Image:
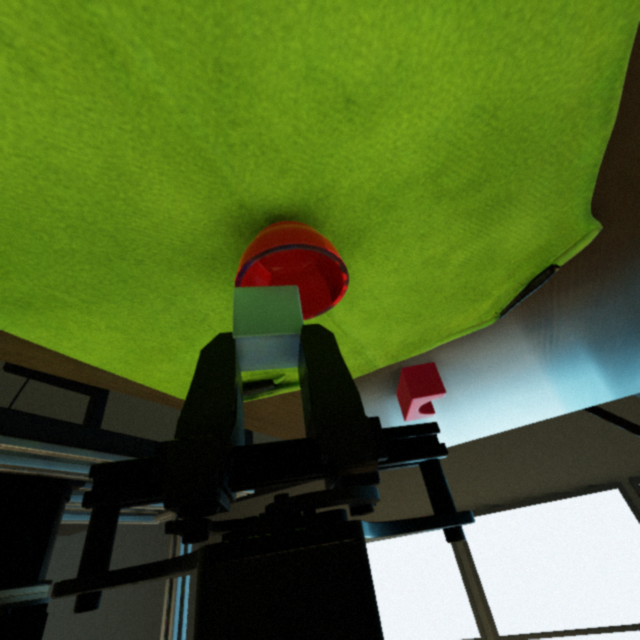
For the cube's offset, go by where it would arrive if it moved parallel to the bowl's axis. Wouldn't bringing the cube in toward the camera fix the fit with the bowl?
Yes
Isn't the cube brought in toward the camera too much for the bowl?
No
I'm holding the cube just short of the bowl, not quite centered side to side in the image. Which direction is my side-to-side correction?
Rightward.
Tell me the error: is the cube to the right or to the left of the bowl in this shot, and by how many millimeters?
To the left, 11.4 millimeters
